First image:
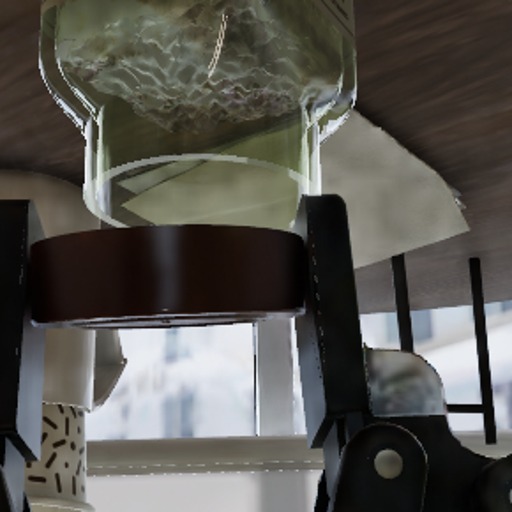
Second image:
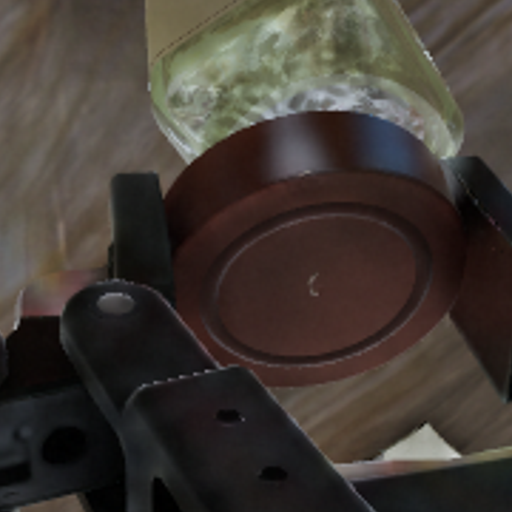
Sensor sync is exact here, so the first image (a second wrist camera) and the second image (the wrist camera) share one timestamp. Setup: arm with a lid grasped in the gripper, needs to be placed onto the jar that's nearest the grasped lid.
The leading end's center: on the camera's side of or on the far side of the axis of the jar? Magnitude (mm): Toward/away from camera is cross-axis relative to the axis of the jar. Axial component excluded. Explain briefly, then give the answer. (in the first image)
The first image: leading end at (168, 246), jar at (203, 203)
The second image: leading end at (302, 229), jar at (334, 187)
Let g be the gap along the axis, d the offset away from the first image's camera, and s the offset to the right in the first image
s ≈ -5.7 mm
In the first image it looks 7.0 mm out along the axis: 0.93 g + 0.37 d + 0.01 s = 7.0
In the second image it looks 4.5 mm out along the axis: 0.55 g + 0.79 d + 0.27 s = 4.5
Solving: g = 6.3 mm, d = 3.3 mm
So: far side, 3.3 mm
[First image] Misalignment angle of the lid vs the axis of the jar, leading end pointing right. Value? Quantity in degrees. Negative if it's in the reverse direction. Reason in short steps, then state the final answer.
Leading end at (168, 246)
10 mm back along its center line: (170, 306)
If it were straight, that would be at (167, 304)
The difference has a component of 2.9 px right
At about 6.2 px/mm, that's 2.9 / 6.2 = 0.5 mm
Its back end leans asin(0.5 / 10) = 3° that way, so its leading end points left
So: -3
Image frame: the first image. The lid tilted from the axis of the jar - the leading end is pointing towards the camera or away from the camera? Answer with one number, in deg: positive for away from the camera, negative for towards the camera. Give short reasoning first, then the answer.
If it were straight, the lid would be seen about 71° from end-on
It's seen about 82° from end-on
Its back end leans 82 - 71 = 11° away from the camera, so its leading end points towards the camera
So: -11
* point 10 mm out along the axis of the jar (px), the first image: (203, 261)
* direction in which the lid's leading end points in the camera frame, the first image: [-0.05, -0.99, 0.10]
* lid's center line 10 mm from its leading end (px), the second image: (314, 278)
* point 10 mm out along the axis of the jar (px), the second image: (346, 223)
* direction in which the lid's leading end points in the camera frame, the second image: [-0.05, -0.57, 0.82]
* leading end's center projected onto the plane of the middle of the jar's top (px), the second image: (296, 206)
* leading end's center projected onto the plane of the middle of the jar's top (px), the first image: (169, 209)
